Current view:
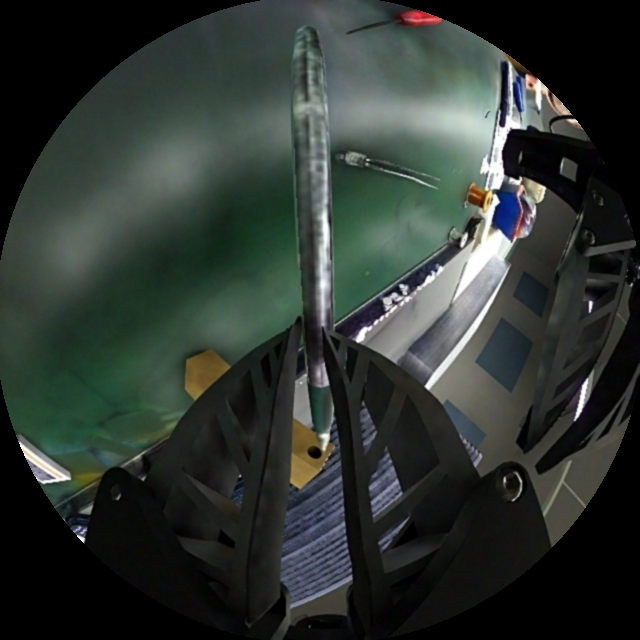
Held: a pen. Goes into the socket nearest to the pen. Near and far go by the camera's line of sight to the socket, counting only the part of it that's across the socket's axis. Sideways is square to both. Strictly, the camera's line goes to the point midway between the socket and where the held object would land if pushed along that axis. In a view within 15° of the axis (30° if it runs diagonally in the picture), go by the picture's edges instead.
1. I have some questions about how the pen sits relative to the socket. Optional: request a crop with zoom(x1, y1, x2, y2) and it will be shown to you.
zoom(290, 380, 390, 480)
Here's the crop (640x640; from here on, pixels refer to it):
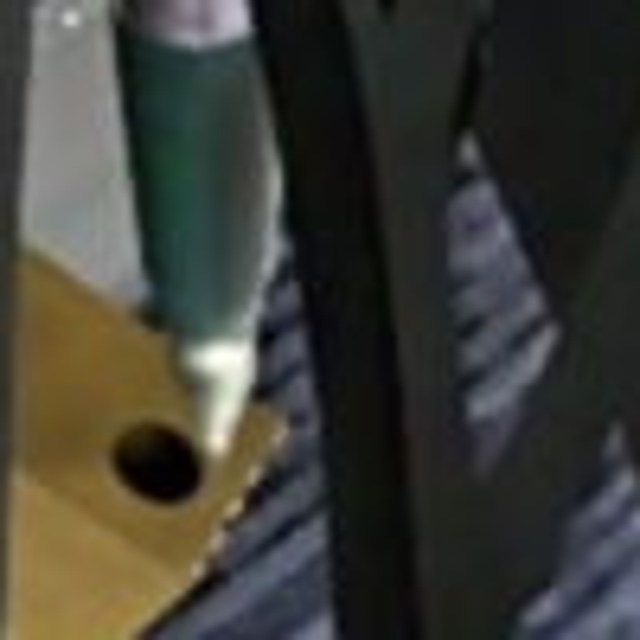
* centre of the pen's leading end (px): (217, 458)
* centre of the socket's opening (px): (157, 463)
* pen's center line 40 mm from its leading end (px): (203, 149)
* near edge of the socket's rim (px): (130, 491)
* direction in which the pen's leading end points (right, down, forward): [0.04, 0.90, 0.43]
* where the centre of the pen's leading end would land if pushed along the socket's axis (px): (202, 474)

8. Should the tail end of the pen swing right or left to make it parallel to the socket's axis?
right

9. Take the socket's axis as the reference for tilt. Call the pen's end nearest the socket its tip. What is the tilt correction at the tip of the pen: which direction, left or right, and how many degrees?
Left, 21°

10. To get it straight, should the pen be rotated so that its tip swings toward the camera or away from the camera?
Toward the camera

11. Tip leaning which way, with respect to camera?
Away from the camera.

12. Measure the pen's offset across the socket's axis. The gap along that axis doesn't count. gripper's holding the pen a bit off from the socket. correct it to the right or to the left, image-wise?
to the left

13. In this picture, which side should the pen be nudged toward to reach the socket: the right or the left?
It should be nudged toward the left.
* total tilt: 26°
